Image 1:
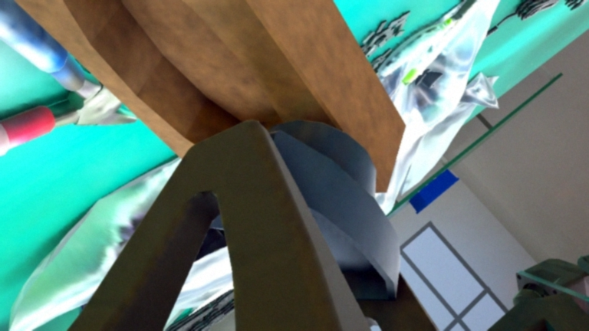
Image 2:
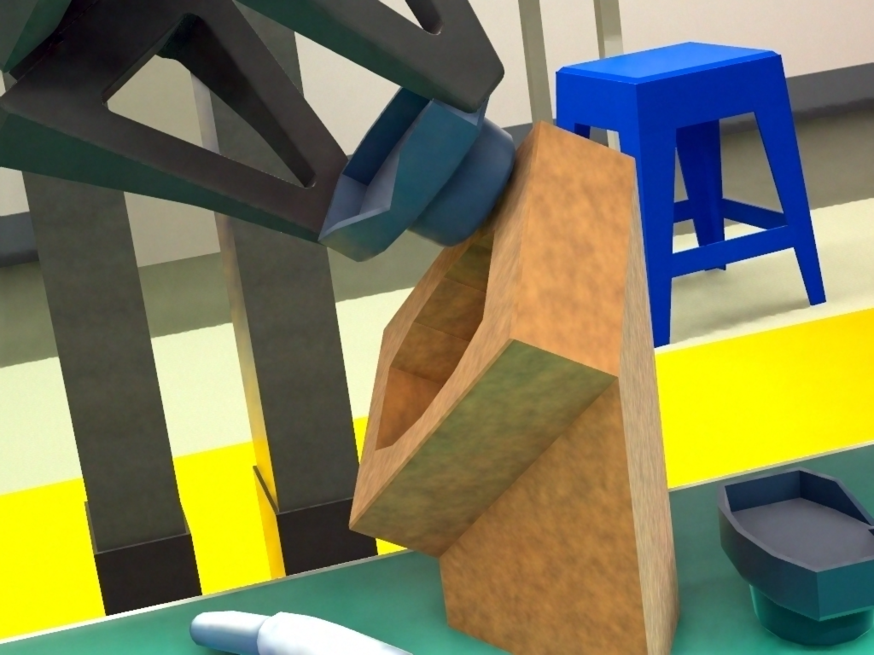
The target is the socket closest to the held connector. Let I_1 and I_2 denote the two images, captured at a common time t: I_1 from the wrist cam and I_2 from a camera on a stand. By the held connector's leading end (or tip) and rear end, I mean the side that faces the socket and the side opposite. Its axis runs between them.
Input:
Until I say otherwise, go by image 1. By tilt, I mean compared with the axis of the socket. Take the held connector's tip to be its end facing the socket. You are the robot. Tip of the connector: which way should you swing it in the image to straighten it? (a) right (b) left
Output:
a
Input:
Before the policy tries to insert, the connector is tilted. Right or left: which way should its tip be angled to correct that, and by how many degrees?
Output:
Right, 7 degrees
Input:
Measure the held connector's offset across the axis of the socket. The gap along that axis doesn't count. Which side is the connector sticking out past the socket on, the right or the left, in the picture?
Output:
right
